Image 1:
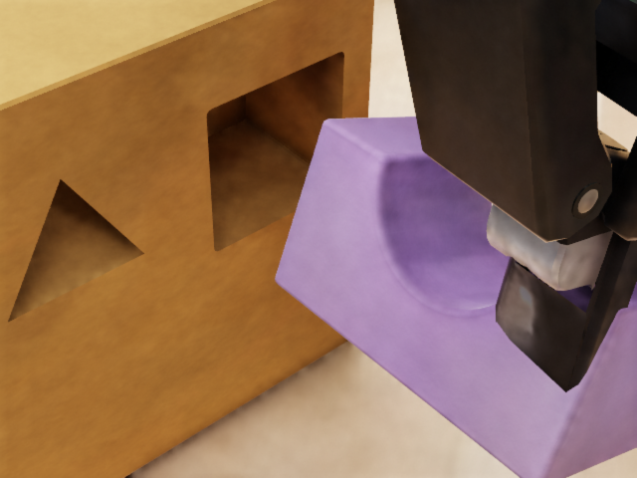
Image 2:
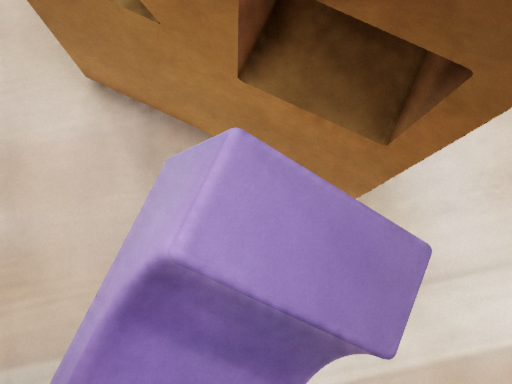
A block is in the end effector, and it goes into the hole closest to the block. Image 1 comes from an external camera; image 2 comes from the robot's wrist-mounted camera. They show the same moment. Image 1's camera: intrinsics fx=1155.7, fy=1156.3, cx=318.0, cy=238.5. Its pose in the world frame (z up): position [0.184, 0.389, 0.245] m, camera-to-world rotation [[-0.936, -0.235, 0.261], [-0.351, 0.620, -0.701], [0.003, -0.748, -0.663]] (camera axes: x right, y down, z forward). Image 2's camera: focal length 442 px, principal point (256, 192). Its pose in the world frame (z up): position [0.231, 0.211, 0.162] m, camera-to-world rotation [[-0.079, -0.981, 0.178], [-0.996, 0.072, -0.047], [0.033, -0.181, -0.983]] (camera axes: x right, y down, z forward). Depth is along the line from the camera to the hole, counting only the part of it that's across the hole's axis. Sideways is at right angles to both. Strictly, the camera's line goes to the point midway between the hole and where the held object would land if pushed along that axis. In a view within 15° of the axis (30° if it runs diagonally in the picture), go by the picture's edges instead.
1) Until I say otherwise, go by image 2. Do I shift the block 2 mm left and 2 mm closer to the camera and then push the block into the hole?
Not yet. That move goes the wrong way. Swing the block's tail end 2° farther from the camera, pivoting on its leading end. Roll it 22° counterclockwise, as seen from its tail end. Shift the block 2 mm left and 2 mm farther from the camera. Then slide it straight in.
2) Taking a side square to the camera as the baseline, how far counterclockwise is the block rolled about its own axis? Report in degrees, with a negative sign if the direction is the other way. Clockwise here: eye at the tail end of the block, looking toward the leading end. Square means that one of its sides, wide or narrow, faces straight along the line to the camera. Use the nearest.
-24
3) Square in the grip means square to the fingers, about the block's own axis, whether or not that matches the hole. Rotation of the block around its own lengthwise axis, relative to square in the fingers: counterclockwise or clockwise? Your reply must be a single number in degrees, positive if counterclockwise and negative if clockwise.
-11
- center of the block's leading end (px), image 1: (356, 195)
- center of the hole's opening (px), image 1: (278, 152)
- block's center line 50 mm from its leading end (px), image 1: (528, 313)
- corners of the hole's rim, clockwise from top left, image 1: (206, 111), (344, 49), (339, 188), (214, 253)
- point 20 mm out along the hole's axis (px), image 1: (334, 194)
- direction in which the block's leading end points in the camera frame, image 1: [-0.65, -0.48, 0.59]
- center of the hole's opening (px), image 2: (328, 76)
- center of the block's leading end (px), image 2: (284, 194)
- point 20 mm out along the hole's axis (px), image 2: (287, 166)
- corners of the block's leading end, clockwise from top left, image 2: (167, 155), (236, 121), (438, 246), (309, 233)
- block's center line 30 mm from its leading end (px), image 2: (212, 354)
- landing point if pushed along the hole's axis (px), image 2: (338, 74)
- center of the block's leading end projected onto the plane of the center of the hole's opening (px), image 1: (283, 142)
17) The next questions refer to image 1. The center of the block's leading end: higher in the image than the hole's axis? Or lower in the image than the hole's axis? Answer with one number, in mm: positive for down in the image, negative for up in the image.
-3
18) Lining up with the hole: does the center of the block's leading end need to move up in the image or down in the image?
down
